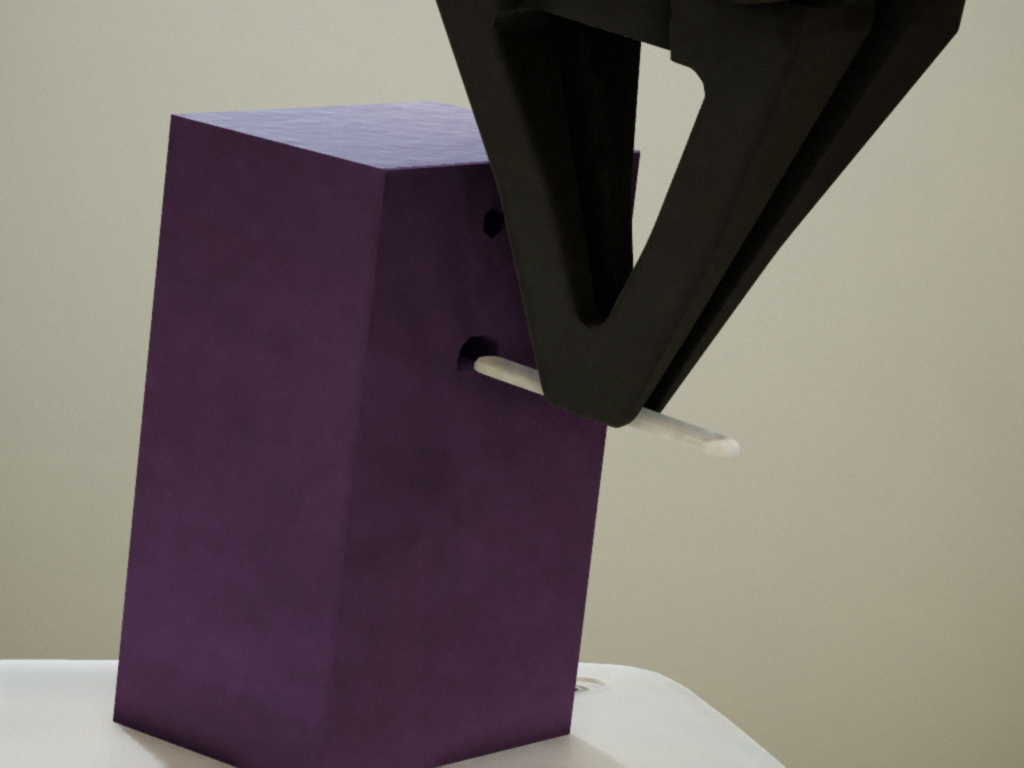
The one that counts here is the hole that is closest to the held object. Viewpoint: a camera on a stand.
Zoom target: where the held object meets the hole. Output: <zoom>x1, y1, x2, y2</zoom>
<zoom>400, 270, 570, 440</zoom>
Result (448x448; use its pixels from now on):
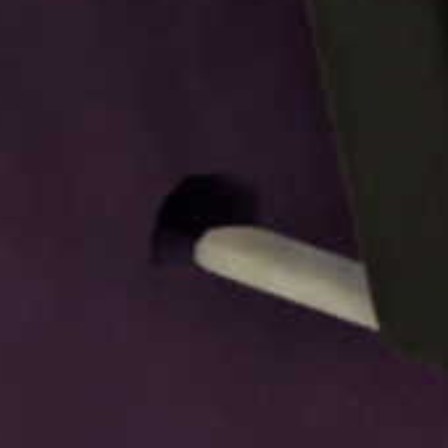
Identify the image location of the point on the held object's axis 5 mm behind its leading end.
[276, 260]
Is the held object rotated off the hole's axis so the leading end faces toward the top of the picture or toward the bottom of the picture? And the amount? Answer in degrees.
3° up
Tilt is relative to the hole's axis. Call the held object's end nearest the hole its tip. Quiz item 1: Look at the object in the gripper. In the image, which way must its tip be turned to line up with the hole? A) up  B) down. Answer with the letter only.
B
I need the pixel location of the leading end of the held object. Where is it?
[205, 235]
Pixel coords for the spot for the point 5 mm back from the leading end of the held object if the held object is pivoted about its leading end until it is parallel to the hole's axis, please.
[270, 254]
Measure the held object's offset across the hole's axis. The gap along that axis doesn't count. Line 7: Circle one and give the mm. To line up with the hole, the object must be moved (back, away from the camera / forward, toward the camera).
Back, away from the camera, 4 mm
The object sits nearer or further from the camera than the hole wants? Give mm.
Nearer, 4 mm.
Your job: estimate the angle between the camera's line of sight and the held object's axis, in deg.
60
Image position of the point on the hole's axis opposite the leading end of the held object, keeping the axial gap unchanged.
[256, 231]
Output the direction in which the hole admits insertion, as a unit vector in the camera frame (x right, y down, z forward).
[-0.75, -0.22, 0.62]
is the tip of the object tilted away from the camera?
no
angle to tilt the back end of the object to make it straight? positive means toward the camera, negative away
+9°
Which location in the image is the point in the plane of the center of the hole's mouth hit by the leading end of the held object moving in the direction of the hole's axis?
[157, 221]
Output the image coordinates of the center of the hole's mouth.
[207, 217]
